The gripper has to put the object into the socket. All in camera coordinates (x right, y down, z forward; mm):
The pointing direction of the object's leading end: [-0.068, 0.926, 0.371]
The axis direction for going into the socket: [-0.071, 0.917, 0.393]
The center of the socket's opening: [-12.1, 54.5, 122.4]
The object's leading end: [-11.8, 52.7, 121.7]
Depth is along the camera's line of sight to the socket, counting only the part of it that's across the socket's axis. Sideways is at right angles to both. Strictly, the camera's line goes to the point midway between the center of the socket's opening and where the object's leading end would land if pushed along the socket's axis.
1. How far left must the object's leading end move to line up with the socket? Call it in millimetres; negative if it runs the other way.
0
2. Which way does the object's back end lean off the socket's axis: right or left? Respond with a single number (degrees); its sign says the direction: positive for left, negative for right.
0
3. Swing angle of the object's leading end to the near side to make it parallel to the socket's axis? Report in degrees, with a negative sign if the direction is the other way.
-1
